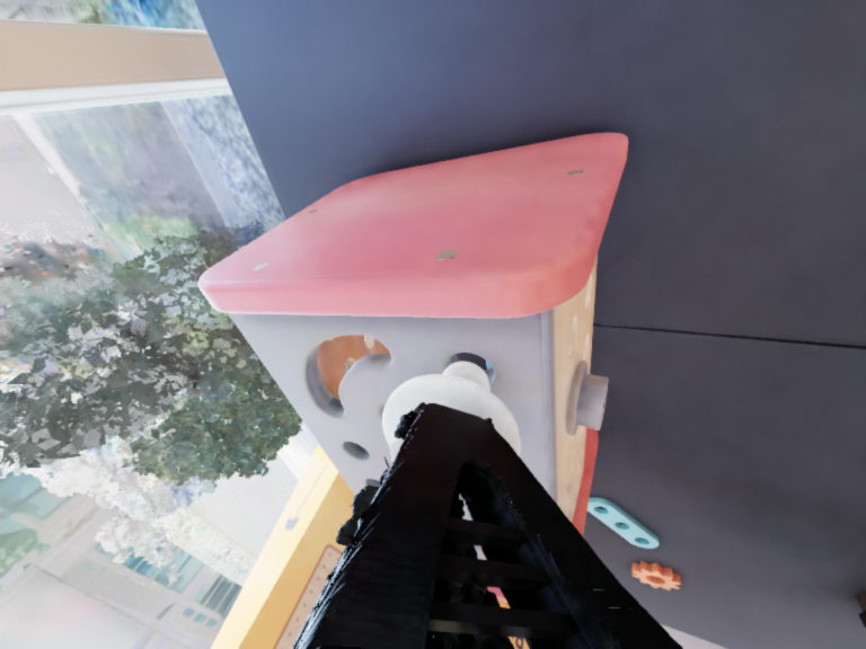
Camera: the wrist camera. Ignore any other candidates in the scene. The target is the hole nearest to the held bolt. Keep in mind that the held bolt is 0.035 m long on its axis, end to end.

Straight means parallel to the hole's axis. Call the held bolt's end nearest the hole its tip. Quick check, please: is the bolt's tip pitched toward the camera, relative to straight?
No

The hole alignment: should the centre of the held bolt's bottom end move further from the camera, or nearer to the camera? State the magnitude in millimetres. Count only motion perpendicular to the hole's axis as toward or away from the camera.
0.2 mm further

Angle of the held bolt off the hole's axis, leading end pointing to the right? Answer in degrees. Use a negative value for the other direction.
-1

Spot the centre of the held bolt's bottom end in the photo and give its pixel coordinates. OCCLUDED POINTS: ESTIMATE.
(466, 378)

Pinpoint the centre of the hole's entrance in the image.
(469, 372)

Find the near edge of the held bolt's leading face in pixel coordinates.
(473, 360)

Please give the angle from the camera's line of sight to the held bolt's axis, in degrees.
36

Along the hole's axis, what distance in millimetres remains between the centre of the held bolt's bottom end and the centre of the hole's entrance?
3.0 mm

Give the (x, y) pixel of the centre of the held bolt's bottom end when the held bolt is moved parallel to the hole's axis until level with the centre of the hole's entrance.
(469, 371)

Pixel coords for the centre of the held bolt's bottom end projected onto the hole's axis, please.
(467, 378)

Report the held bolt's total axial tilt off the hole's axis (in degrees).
14
